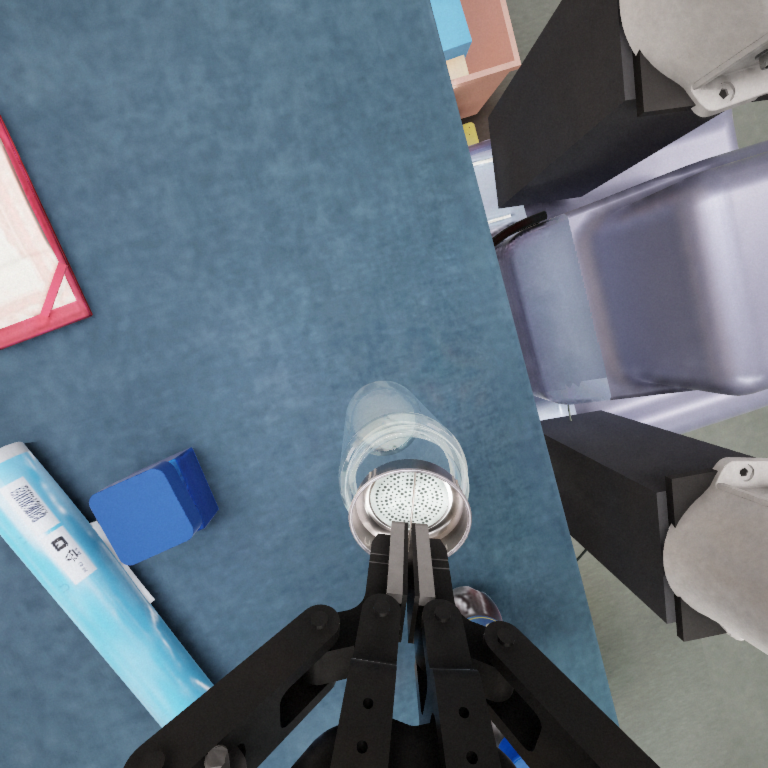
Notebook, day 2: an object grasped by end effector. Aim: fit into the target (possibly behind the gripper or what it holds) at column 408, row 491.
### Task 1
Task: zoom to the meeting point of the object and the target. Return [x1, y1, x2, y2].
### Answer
[320, 400, 550, 630]
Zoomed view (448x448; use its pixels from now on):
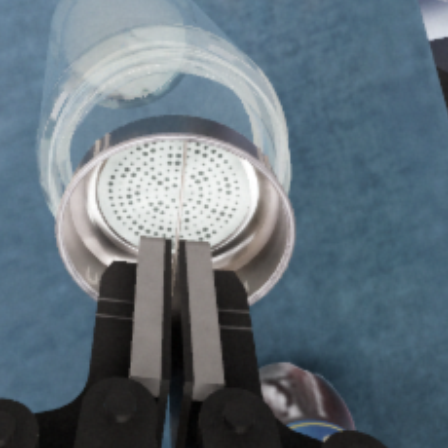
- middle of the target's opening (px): [172, 178]
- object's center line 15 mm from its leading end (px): [174, 236]
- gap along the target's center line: 9.1 mm

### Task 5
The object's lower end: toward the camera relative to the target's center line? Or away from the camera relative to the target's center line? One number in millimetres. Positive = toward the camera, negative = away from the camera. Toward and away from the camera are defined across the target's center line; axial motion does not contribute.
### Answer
0.3

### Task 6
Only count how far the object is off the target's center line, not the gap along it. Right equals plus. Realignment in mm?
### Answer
0.9 mm

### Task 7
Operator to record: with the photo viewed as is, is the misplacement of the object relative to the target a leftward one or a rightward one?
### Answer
Leftward

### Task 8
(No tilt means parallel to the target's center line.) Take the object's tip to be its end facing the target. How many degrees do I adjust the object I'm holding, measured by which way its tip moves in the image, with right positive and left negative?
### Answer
-11°

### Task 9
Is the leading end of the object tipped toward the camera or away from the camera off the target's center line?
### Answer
toward
